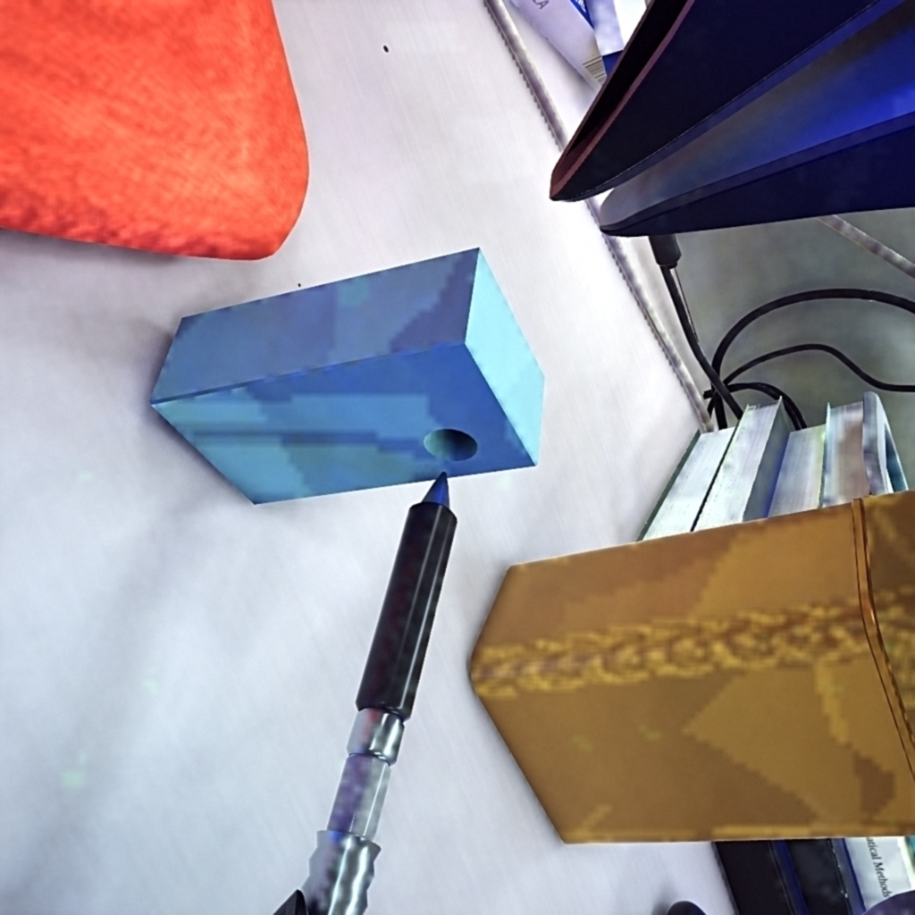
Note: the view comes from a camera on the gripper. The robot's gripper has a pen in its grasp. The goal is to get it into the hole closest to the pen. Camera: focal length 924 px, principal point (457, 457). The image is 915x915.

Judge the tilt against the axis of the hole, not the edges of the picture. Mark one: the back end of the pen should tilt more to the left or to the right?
right
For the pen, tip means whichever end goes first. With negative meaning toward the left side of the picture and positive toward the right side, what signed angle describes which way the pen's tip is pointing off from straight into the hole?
+5°
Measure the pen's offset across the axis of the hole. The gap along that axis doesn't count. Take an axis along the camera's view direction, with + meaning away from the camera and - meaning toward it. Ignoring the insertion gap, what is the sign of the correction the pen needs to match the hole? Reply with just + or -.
-
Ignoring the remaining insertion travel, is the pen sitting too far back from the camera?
Yes.
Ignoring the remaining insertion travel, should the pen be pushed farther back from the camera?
No.
